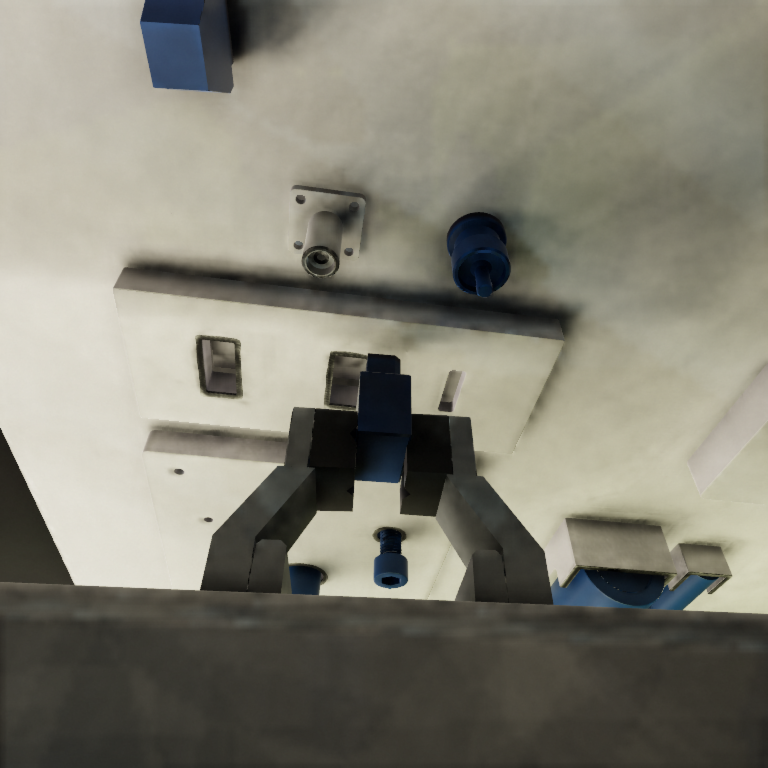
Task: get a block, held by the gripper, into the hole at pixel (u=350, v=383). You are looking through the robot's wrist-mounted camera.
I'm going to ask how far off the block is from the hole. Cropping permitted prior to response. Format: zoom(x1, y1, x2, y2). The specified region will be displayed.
zoom(240, 220, 530, 510)
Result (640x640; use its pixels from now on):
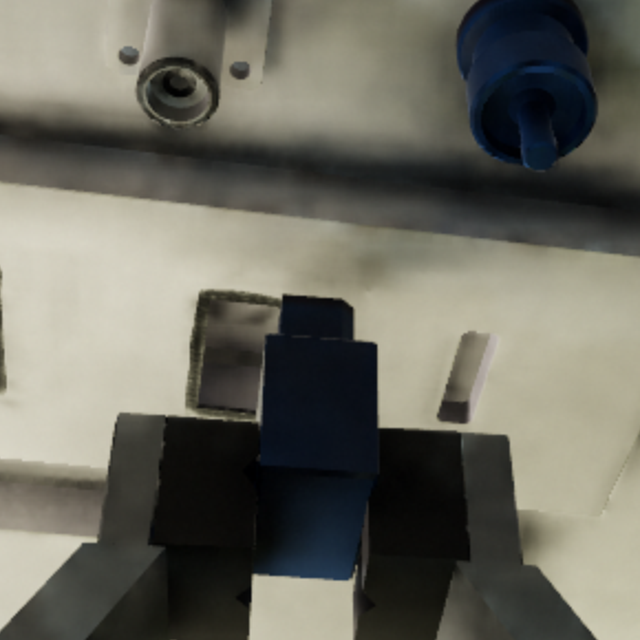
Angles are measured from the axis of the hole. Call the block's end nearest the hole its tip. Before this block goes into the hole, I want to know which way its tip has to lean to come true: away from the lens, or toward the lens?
Away from the lens
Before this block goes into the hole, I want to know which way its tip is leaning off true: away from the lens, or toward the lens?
Toward the lens
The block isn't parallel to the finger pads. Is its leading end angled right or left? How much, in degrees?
0.1 degrees left
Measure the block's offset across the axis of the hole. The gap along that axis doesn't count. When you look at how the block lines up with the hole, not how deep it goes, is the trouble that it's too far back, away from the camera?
No
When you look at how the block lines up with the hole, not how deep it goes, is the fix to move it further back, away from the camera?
Yes
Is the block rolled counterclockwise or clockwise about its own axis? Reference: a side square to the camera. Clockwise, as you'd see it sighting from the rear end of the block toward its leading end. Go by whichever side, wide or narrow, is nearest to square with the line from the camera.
Clockwise
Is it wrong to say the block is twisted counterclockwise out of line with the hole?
No
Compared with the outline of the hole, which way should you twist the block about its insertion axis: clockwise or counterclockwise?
Twist it clockwise.
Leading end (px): [311, 343]
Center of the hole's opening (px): [244, 360]
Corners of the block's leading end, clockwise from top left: [282, 293], [356, 299], [339, 388], [270, 383]
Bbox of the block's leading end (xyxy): [270, 293, 356, 388]
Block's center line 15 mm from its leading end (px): [308, 451]
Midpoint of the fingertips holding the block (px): [309, 449]
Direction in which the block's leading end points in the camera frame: [0.02, -0.78, 0.62]
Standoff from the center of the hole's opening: 12.3 mm
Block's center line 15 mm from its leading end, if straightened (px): [309, 442]
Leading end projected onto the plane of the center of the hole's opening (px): [313, 271]
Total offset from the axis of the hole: 17.7 mm
